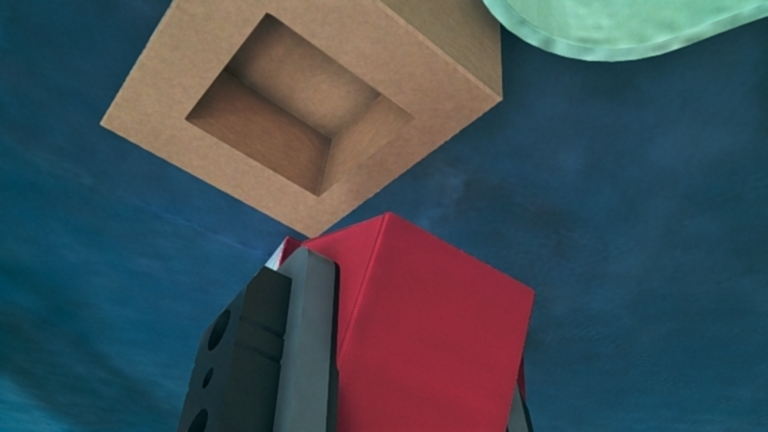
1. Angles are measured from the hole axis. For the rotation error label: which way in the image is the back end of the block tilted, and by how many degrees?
Left, 9°

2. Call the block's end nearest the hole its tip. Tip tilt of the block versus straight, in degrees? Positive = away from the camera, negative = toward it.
-17°

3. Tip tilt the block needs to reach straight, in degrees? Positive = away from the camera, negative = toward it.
+17°

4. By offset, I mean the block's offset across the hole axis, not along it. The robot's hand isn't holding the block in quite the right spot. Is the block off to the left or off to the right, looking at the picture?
It's off to the right.

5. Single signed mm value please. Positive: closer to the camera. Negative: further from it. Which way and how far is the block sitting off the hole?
-9

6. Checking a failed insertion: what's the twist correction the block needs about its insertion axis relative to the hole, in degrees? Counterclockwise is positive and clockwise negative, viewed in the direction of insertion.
-3°
